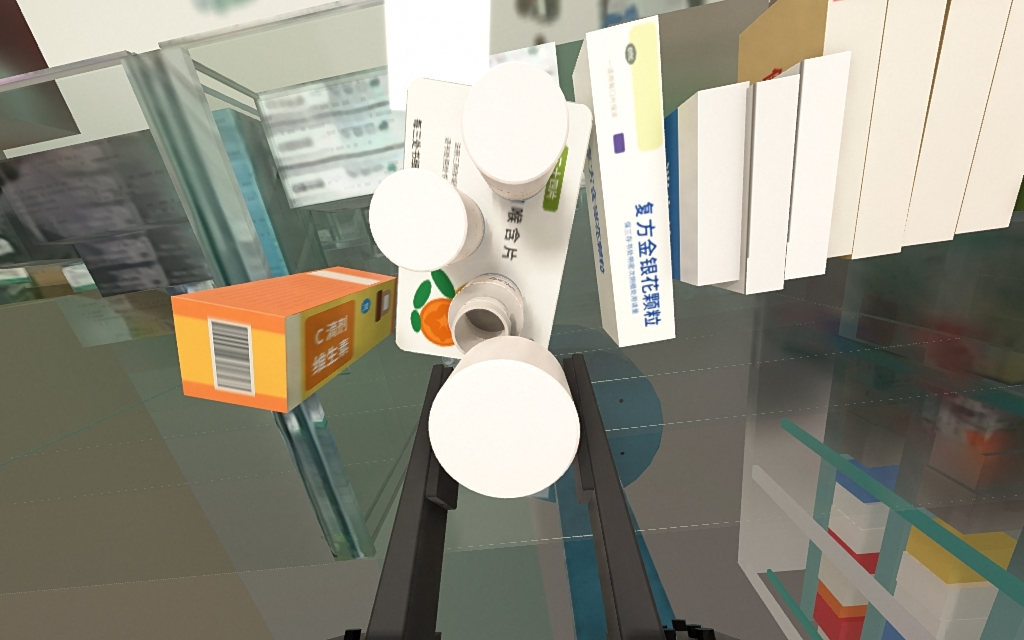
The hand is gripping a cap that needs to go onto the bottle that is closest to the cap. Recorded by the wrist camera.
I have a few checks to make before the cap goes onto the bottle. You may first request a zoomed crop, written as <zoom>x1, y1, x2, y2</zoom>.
<zoom>350, 260, 610, 520</zoom>
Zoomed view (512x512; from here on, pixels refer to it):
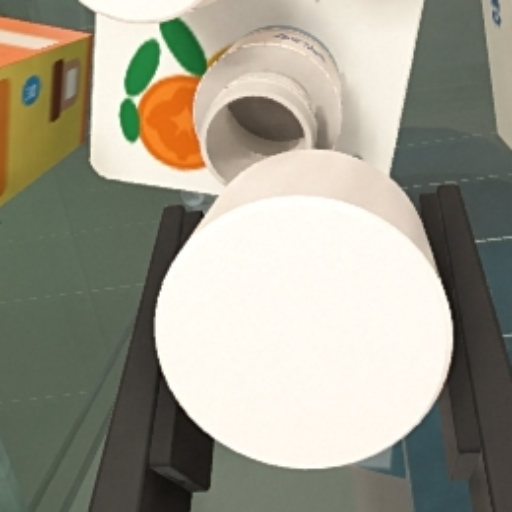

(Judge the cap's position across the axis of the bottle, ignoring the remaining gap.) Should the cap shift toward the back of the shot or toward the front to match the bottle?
Toward the front

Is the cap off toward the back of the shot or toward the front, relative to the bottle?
Toward the back

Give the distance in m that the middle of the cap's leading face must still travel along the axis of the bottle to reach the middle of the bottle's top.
0.0356 m

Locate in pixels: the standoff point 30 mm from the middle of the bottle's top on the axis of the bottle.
[234, 197]

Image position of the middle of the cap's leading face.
[313, 259]

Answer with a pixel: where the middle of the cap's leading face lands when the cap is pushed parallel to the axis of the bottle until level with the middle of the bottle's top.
[319, 182]

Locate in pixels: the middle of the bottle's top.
[255, 144]

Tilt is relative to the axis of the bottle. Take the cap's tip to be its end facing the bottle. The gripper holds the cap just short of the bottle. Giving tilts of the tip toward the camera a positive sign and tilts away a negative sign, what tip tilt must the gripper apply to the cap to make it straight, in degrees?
+5°

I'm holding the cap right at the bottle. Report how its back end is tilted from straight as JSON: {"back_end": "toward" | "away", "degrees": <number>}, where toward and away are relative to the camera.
{"back_end": "toward", "degrees": 5}
